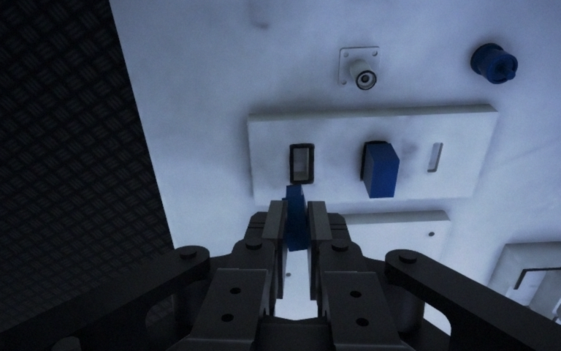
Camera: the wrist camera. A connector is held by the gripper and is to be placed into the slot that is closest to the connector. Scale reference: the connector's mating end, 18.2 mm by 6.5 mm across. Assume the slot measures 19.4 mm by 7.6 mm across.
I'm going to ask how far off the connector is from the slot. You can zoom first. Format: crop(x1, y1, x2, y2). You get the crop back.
crop(240, 130, 410, 300)
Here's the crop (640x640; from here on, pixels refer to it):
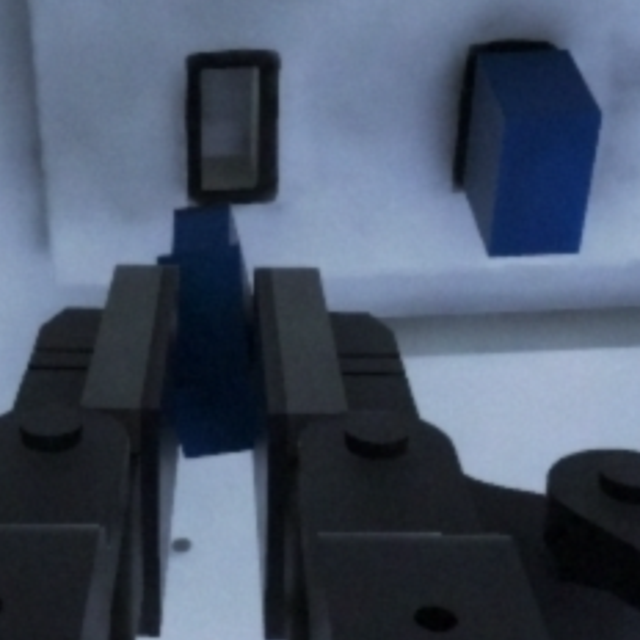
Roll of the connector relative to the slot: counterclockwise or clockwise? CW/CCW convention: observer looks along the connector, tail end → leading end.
counterclockwise
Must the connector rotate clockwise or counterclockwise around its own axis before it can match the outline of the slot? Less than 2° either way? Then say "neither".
clockwise
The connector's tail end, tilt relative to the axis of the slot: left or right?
left
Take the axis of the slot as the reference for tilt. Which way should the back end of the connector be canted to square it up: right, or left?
It should be canted right.
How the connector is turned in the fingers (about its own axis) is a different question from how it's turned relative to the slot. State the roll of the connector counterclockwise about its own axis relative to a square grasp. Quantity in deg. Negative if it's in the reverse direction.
12
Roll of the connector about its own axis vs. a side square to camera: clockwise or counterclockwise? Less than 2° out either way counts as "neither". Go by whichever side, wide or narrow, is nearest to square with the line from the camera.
counterclockwise
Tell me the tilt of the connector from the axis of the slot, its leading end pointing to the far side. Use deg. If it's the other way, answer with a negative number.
2
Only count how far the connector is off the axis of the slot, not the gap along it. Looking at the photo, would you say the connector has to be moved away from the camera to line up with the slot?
No
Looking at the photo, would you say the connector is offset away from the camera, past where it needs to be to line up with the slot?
Yes
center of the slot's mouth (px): (229, 132)
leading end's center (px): (217, 266)
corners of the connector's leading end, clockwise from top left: (173, 209), (229, 200), (259, 321), (206, 329)
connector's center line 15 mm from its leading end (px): (216, 351)
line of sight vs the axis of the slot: 34°
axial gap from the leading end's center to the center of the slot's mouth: 24.1 mm
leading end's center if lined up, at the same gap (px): (246, 246)
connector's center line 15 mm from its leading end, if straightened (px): (227, 353)
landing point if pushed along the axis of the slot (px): (204, 151)
